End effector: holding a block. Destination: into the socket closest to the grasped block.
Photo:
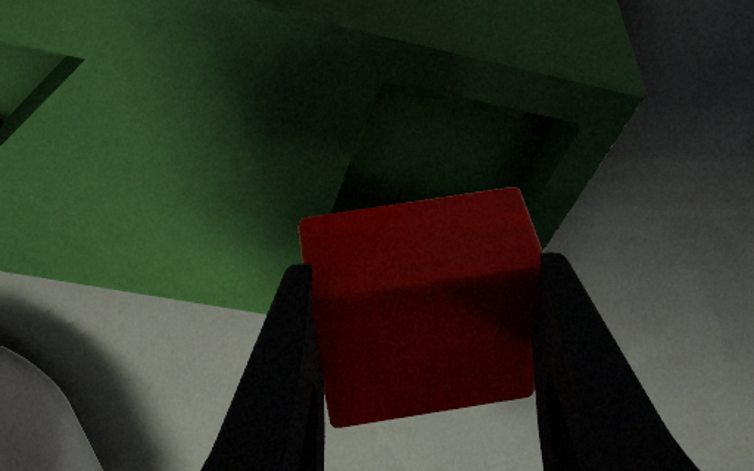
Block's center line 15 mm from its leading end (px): (431, 353)
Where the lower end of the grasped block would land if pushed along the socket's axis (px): (408, 164)
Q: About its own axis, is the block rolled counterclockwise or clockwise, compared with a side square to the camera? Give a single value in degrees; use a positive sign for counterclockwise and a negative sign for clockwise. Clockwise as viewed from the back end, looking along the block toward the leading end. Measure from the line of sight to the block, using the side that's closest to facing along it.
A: -6
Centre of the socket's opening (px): (448, 176)
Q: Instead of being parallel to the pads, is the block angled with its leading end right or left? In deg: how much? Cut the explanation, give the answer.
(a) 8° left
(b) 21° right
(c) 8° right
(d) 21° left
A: a
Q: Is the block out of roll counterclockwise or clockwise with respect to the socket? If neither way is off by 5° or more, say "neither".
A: Counterclockwise
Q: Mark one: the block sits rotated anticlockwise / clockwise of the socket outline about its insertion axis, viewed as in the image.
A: anticlockwise
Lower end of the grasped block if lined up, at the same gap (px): (457, 284)
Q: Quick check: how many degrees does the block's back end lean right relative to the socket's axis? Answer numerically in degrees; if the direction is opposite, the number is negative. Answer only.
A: 8
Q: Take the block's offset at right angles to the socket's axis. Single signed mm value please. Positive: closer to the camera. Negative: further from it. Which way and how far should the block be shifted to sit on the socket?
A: -3.5
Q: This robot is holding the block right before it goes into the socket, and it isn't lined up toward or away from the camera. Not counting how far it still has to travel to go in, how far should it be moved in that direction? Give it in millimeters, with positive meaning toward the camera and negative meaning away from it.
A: -3.5 mm
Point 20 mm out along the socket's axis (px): (455, 266)
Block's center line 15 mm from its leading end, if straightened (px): (416, 355)
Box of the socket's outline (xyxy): [327, 78, 582, 255]
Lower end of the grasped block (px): (412, 272)
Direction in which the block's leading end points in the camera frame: [-0.15, -0.72, 0.68]
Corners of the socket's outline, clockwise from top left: (380, 78), (582, 124), (503, 255), (327, 222)
